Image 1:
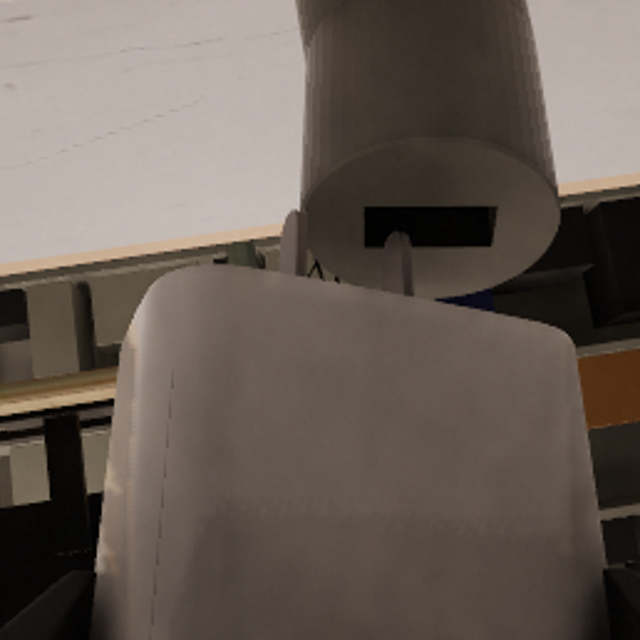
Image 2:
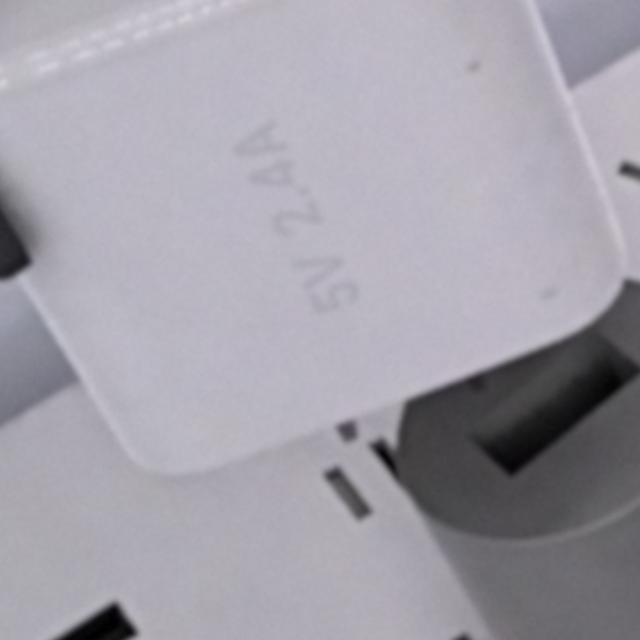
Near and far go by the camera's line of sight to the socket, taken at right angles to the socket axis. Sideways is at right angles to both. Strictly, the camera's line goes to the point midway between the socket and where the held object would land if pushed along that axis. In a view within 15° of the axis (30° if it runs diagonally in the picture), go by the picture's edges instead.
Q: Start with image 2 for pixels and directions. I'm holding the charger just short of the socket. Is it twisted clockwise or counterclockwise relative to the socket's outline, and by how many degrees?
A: Clockwise, 22.6 degrees.
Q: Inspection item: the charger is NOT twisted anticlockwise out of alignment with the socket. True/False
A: True
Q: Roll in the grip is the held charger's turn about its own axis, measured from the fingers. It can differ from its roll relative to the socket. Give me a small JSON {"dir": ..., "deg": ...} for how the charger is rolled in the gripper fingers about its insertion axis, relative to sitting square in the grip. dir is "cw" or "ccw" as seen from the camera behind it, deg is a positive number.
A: {"dir": "cw", "deg": 21.9}
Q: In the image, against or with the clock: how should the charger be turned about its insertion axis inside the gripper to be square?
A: against the clock
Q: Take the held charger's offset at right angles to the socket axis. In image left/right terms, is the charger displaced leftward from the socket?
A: Yes
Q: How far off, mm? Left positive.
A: 11.9 mm
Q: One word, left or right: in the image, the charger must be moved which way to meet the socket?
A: right
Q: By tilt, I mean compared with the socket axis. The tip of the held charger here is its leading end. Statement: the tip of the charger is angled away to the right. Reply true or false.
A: false
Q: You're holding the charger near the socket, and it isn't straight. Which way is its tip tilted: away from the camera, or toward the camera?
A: away
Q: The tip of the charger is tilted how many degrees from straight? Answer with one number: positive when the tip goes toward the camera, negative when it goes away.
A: -4.3°
